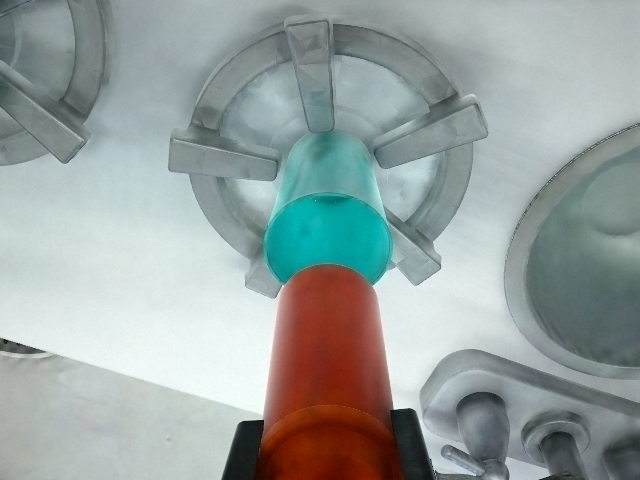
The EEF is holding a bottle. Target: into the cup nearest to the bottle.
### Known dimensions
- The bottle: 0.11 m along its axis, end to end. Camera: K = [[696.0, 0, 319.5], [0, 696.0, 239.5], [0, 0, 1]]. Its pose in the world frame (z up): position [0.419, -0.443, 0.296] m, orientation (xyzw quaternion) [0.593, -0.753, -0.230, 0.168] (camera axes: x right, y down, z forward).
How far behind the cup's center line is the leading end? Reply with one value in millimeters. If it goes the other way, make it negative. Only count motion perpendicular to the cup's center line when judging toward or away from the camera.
+6.0
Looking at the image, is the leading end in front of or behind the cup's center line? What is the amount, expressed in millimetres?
6.0 mm behind
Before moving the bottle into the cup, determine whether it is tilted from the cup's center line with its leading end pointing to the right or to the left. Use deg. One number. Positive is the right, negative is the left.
+0.7
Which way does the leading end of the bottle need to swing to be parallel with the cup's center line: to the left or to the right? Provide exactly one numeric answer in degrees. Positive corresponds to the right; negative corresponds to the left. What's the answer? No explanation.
-0.7
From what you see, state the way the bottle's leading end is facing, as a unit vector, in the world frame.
[-0.13, 0.02, -0.99]
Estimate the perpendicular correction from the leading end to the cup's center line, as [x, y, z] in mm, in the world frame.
[5.9, -1.0, 0.0]
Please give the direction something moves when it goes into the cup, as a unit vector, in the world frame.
[0.00, 0.00, -1.00]
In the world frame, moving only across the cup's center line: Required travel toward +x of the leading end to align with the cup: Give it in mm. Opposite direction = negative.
+5.9
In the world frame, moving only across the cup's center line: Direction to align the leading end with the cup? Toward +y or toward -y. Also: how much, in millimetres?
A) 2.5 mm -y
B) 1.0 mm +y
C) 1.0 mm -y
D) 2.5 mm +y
C
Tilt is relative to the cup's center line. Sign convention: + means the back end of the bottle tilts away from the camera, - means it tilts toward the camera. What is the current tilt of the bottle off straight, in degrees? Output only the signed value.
-7.3
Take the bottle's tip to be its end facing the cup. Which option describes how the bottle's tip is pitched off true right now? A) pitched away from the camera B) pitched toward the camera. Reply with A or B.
A
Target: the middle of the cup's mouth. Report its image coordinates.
[328, 249]
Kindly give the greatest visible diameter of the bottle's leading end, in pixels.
100
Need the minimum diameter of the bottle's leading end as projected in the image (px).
86
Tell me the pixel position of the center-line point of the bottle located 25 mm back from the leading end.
[326, 347]
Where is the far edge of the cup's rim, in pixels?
[327, 298]
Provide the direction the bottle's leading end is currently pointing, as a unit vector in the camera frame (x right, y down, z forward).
[0.03, -0.44, 0.90]
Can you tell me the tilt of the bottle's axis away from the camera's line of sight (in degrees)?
31.3
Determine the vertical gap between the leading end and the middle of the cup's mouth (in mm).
26.2
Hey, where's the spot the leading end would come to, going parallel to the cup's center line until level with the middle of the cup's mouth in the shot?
[329, 262]
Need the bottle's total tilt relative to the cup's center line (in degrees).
7.3
